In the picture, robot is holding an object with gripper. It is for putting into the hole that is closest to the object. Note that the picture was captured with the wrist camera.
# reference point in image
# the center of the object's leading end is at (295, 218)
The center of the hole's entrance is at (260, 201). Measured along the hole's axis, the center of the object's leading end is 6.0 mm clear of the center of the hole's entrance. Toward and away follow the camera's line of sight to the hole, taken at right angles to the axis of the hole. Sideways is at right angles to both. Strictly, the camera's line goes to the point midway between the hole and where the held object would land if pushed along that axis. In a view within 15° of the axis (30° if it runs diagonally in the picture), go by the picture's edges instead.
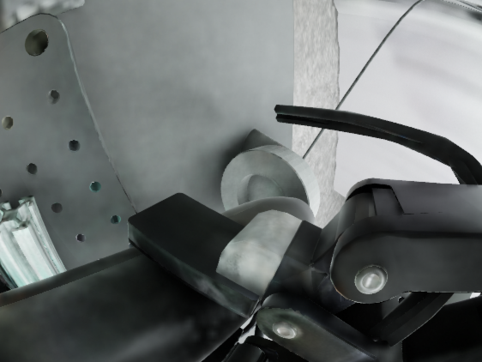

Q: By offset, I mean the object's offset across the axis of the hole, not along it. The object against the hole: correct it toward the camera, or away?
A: away
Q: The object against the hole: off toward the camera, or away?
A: toward the camera
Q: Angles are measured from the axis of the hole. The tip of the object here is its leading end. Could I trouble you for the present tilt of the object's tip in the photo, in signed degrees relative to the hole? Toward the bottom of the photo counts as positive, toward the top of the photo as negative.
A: +5°
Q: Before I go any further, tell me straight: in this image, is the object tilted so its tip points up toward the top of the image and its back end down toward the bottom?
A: No
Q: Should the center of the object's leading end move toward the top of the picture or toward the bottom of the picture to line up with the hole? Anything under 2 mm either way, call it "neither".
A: Up
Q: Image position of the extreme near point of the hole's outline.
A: (278, 185)
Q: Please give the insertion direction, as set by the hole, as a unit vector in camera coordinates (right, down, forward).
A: [0.53, -0.26, 0.80]
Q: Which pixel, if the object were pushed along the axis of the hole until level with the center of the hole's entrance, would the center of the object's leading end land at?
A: (299, 214)
